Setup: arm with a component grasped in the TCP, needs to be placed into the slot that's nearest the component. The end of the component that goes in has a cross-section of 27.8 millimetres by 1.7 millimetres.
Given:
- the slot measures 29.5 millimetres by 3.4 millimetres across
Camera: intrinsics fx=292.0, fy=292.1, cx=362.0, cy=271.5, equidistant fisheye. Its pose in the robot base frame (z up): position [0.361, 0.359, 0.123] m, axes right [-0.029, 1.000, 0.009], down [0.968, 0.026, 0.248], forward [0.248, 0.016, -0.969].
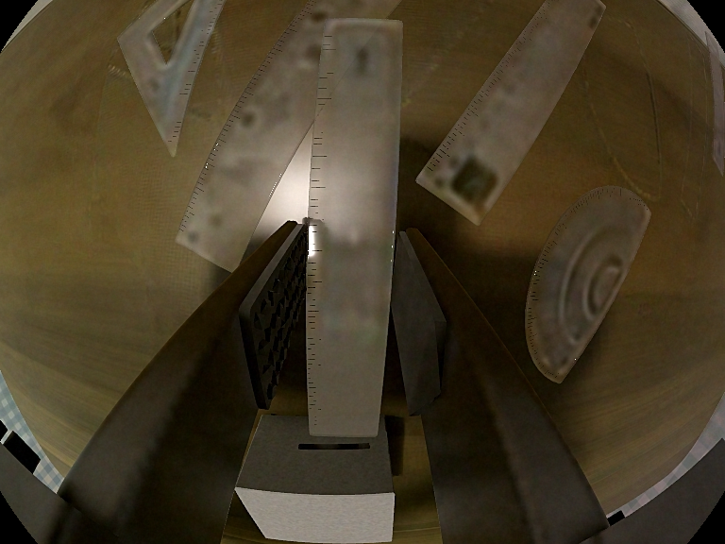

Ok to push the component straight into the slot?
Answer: No. Swing the component's rear end 6.2° left and 3.0° toward the camera, pivoting on its leading end. Move the component 4.3 mm left and 2.6 mm toward the camera. Then push it straight in.
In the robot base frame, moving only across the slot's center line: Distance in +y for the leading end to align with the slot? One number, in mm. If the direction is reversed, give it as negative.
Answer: -3.8
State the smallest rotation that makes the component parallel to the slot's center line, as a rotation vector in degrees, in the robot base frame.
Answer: [0, 4, 6]
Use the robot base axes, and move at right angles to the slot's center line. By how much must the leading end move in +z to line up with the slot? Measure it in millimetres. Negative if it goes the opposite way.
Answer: 3.3
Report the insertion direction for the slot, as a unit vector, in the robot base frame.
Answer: [1.00, 0.07, 0.00]
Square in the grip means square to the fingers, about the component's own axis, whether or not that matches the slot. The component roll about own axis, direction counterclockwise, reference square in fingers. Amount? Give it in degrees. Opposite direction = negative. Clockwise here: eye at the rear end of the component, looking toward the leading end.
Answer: 0.4
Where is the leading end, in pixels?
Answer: x=343, y=436
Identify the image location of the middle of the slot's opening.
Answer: x=333, y=446
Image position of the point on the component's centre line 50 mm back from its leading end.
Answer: x=346, y=325
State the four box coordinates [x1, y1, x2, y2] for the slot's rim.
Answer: [297, 442, 370, 449]
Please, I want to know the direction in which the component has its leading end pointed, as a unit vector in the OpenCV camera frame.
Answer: [-0.05, 0.98, 0.18]
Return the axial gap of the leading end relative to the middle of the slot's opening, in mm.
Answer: 2.9 mm
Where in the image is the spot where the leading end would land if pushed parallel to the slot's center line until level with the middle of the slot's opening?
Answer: x=343, y=441
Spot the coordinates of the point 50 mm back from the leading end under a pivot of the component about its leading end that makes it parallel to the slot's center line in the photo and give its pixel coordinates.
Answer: x=331, y=329
